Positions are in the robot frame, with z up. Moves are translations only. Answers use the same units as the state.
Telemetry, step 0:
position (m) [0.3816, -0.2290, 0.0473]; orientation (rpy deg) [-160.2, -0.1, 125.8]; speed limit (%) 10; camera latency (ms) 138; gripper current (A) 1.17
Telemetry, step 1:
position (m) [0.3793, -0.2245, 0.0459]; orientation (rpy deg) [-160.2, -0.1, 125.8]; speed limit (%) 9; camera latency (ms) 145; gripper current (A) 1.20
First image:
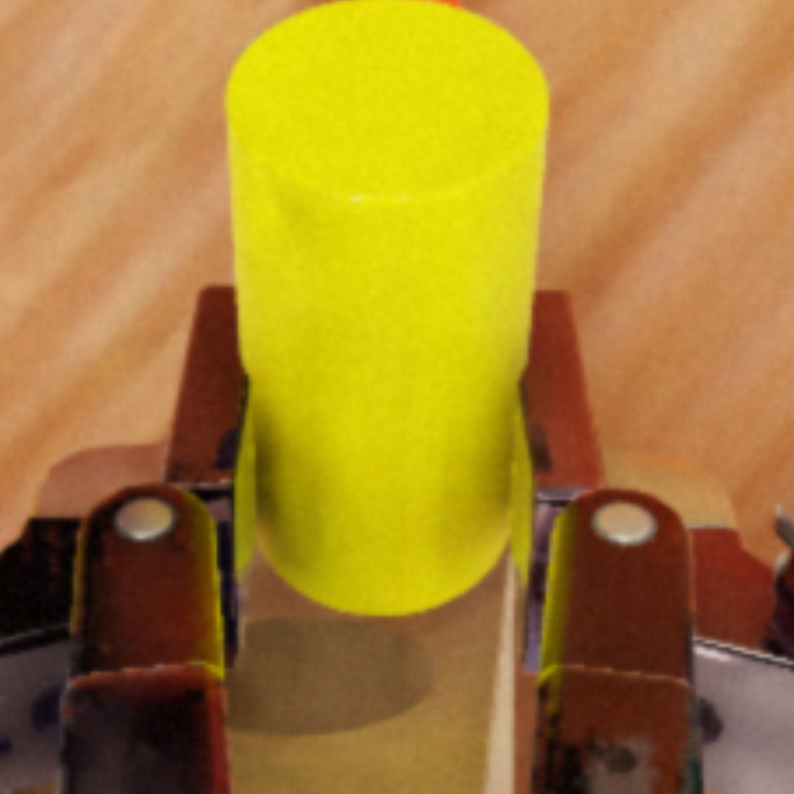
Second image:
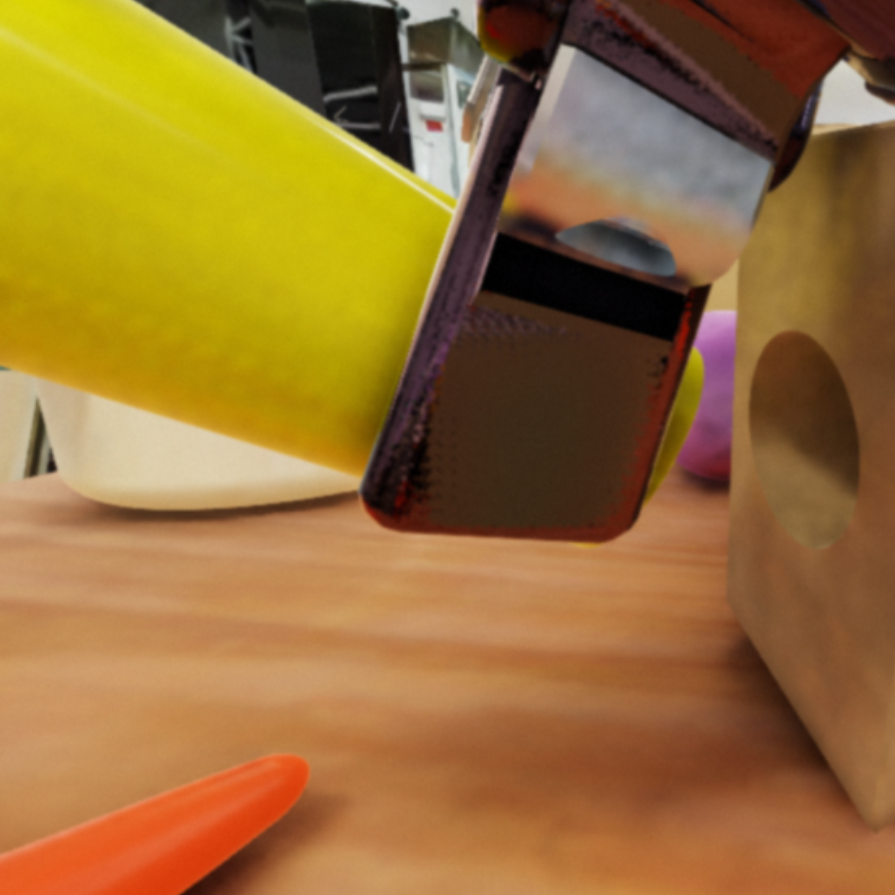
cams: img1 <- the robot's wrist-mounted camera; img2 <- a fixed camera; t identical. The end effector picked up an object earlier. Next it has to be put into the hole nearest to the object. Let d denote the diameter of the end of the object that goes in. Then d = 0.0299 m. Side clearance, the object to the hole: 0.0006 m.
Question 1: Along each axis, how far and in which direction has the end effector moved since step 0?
[-0.0023, 0.0045, -0.0014]
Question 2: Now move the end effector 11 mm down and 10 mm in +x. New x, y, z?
[0.3893, -0.2245, 0.0349]
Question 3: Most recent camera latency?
145 ms
